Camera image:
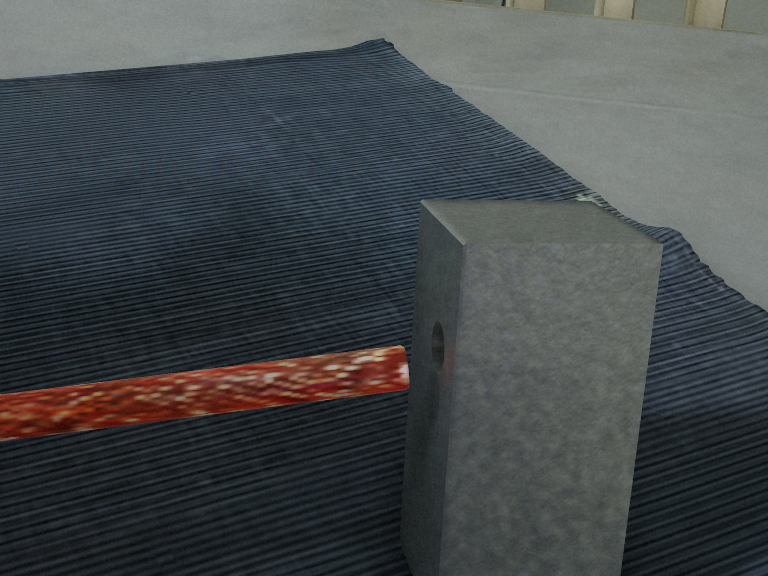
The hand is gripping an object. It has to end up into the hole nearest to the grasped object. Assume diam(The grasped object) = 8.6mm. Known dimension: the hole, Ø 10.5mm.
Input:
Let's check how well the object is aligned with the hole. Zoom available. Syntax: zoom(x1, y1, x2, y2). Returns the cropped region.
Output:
zoom(260, 250, 470, 460)
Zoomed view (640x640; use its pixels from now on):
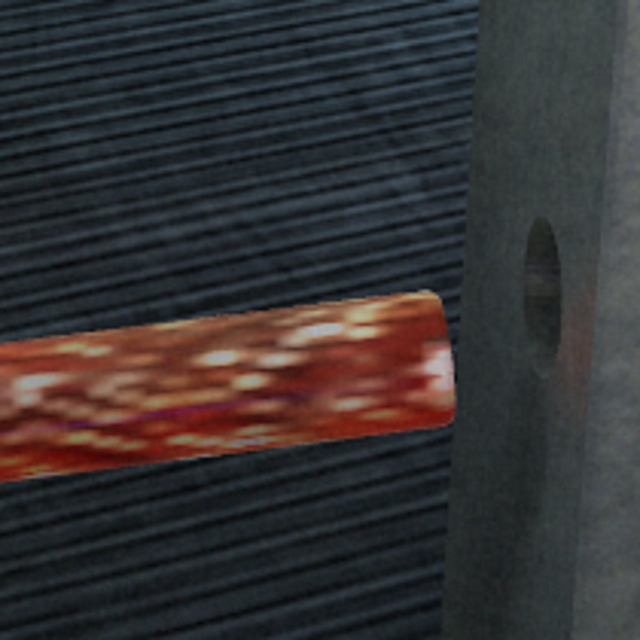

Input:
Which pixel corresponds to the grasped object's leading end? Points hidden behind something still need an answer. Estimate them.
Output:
(444, 357)

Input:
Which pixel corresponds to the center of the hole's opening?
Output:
(542, 296)

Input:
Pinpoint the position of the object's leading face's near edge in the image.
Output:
(452, 358)

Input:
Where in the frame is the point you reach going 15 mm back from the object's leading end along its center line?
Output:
(208, 386)

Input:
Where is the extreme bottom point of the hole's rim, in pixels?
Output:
(543, 378)

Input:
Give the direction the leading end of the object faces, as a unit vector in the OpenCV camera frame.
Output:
[0.99, -0.12, 0.10]

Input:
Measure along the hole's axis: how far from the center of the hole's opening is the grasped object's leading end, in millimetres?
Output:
7 mm

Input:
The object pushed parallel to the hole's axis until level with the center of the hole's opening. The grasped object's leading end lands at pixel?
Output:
(552, 355)

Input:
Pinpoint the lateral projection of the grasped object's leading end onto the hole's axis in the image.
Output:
(435, 298)

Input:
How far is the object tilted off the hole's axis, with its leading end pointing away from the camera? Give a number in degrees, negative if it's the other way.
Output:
-5

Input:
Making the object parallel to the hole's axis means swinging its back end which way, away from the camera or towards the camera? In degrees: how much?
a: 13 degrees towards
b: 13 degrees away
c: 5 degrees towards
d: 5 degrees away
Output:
c

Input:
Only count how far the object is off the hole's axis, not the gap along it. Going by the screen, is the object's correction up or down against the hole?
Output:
The correction is up on the screen.

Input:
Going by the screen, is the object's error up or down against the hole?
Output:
The error is down on the screen.

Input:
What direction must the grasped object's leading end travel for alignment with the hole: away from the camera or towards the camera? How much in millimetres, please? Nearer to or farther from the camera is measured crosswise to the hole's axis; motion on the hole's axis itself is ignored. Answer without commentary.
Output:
Away, 2 mm

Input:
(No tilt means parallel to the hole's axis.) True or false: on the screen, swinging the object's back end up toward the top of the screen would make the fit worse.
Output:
False

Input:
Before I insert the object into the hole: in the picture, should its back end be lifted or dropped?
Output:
Lifted
